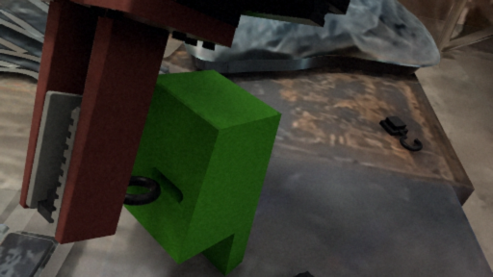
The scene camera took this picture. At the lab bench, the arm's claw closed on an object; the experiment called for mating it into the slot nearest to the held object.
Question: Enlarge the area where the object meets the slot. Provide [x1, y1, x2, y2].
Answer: [10, 67, 220, 277]
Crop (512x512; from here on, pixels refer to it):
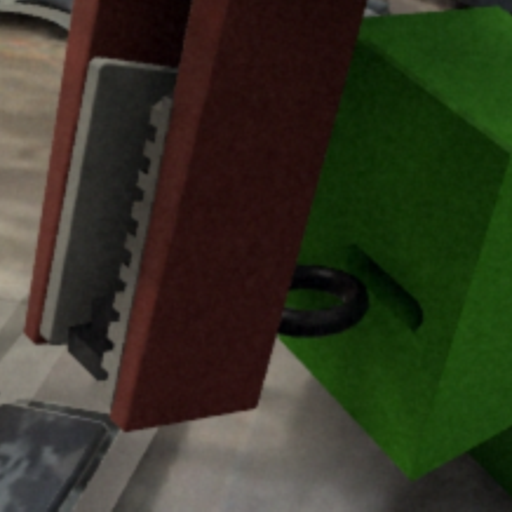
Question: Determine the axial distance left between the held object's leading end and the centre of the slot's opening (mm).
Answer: 3 mm
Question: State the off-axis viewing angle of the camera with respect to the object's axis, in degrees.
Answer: 56 deg
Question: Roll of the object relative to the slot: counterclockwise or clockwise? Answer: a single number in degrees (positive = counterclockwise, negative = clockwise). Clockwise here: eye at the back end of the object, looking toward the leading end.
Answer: +13
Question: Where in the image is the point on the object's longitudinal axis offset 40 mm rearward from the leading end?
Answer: (119, 353)
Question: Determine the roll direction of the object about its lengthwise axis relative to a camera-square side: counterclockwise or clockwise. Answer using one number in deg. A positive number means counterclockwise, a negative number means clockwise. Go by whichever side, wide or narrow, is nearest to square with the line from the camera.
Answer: -33
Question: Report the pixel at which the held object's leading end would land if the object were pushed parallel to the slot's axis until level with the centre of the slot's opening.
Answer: (371, 280)
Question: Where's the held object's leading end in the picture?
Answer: (358, 284)
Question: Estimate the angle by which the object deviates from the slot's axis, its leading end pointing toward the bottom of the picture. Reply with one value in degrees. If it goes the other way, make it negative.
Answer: +2
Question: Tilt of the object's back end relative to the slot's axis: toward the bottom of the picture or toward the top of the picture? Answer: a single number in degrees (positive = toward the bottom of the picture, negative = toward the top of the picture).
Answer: -2
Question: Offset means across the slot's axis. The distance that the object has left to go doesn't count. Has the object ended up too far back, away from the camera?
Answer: Yes
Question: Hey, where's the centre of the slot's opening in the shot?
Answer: (383, 286)
